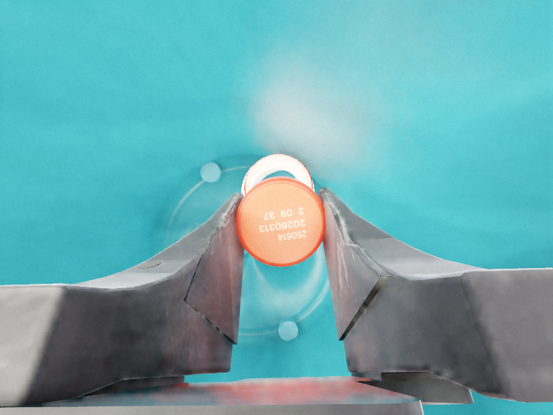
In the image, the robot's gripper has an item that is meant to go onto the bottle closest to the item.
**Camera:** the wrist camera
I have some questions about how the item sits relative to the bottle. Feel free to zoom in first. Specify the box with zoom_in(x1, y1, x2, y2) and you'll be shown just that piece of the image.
zoom_in(120, 110, 360, 350)
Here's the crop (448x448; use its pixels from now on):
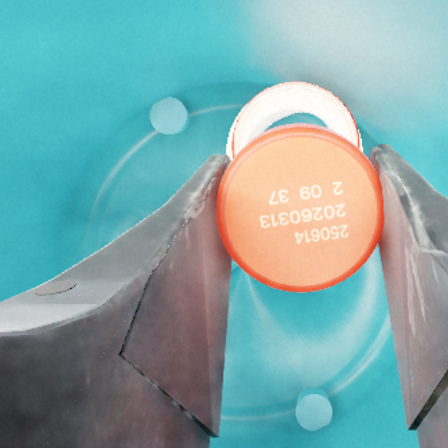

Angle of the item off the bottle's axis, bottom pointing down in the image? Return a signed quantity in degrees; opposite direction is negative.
-9

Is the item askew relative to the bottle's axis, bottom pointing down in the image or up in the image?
Up

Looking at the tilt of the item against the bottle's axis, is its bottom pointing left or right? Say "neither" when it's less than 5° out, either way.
neither

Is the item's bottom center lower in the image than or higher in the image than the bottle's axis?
Lower

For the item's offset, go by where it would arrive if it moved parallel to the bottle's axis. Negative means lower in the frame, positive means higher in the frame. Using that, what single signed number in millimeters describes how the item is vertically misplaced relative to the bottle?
-16.3 mm
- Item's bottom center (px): (300, 203)
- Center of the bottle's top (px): (295, 143)
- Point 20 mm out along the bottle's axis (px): (296, 139)
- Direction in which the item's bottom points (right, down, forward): [0.00, -0.16, 0.99]
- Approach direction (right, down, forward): [0.00, -0.01, 1.00]

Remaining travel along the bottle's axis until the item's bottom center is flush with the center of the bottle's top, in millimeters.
Unclear from nearly end-on: roughly 11 to 28 mm. A look from the side would help.
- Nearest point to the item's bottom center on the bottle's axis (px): (296, 138)
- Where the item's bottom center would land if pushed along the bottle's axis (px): (298, 199)
